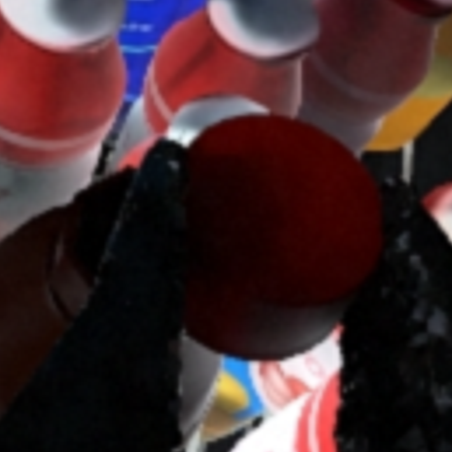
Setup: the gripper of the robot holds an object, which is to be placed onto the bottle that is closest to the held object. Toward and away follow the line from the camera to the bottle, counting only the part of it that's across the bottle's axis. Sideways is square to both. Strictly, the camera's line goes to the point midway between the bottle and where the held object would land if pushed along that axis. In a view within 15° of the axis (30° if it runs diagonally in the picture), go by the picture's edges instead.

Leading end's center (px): [250, 258]
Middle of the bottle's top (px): [148, 238]
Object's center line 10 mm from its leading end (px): [271, 224]
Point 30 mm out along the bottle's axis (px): [215, 124]
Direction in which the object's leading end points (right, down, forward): [-0.28, 0.51, 0.81]
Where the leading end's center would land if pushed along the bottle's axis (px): [239, 271]

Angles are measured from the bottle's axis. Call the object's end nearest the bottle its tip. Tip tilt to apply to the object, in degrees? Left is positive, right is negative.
+5.0°

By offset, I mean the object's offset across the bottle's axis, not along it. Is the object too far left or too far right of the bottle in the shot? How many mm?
Right, 13.4 mm

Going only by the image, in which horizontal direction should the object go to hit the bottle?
Leftward
